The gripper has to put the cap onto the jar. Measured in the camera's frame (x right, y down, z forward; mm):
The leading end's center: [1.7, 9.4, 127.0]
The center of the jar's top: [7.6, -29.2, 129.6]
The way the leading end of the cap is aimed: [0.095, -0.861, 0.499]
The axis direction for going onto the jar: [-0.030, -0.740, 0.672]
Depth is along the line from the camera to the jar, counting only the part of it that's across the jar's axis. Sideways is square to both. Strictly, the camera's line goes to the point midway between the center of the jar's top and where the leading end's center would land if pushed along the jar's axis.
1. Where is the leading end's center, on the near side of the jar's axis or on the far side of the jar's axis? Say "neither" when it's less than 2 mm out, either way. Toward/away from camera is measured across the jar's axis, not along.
Far side

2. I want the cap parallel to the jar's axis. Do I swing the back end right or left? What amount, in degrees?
Right, 8.1°

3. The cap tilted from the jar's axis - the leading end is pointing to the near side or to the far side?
Near side

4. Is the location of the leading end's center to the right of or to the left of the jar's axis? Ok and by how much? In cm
Left, 0.88 cm
